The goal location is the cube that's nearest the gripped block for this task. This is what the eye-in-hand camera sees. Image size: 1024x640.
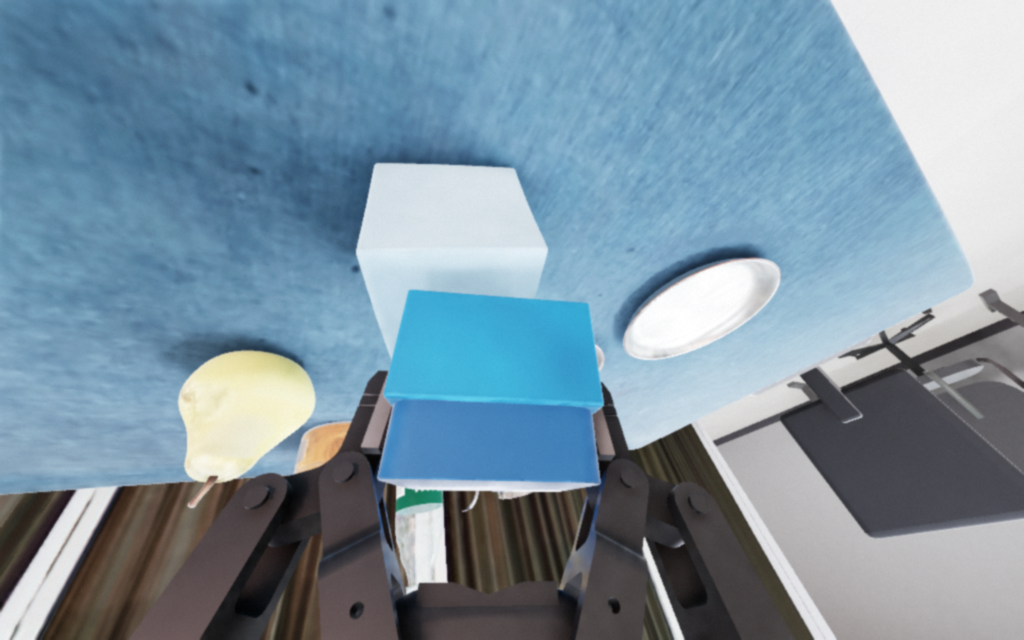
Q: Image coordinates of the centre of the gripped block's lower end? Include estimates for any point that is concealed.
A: (495, 338)
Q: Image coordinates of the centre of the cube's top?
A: (458, 317)
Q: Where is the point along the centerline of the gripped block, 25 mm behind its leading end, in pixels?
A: (492, 396)
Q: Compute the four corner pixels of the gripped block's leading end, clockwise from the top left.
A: (407, 288), (590, 302), (550, 370), (429, 363)
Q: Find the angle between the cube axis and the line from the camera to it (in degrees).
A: 49.8
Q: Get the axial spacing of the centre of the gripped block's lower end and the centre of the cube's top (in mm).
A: 12
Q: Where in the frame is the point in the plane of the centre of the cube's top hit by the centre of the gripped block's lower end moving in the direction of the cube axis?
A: (491, 318)
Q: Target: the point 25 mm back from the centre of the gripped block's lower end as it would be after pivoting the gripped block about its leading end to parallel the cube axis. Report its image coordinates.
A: (505, 392)
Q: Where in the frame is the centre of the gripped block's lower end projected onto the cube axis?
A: (460, 338)
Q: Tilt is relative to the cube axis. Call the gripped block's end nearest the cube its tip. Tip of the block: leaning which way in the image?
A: Right
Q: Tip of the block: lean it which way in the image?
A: Left
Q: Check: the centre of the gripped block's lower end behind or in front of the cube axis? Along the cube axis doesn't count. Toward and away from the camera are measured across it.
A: Behind
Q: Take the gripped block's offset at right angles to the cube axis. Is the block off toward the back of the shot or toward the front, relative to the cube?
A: Toward the back
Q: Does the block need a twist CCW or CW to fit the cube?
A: It needs a 1.6° twist CW.
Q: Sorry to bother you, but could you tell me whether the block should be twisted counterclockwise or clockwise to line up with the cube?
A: Clockwise
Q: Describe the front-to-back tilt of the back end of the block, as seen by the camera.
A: Leaning away from the camera
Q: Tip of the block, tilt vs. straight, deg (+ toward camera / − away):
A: 7.1°
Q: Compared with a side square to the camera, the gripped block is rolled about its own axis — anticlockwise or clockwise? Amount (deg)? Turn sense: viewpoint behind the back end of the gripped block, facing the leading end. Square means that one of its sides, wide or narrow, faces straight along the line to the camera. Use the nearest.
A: 2.5 deg clockwise
